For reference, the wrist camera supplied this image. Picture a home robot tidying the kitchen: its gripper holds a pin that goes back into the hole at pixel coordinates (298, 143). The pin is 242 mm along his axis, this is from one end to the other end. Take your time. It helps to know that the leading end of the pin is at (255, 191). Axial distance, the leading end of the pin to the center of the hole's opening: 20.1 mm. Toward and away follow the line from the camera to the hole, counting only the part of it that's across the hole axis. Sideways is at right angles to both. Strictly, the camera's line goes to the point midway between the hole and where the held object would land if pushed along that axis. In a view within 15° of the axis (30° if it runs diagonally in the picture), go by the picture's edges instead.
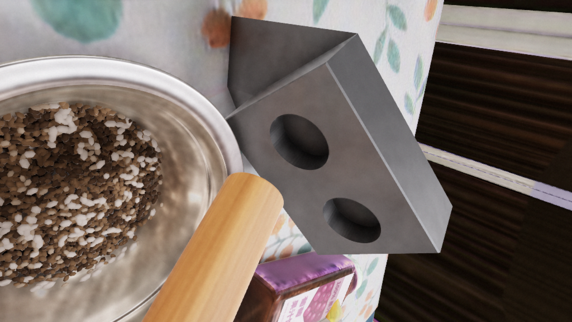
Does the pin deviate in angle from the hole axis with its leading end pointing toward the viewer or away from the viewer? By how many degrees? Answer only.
Toward, 1°
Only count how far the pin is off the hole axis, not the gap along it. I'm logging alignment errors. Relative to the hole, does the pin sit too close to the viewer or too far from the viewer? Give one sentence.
It sits too far from the viewer.
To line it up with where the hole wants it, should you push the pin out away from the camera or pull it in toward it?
Pull in
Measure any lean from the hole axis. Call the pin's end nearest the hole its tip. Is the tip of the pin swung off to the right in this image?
No.
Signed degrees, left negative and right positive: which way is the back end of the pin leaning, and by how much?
+12°
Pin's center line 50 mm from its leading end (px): (195, 307)
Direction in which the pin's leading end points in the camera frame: [0.34, -0.72, 0.61]
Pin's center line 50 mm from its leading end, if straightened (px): (170, 288)
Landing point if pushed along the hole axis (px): (279, 164)
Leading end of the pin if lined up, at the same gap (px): (273, 172)
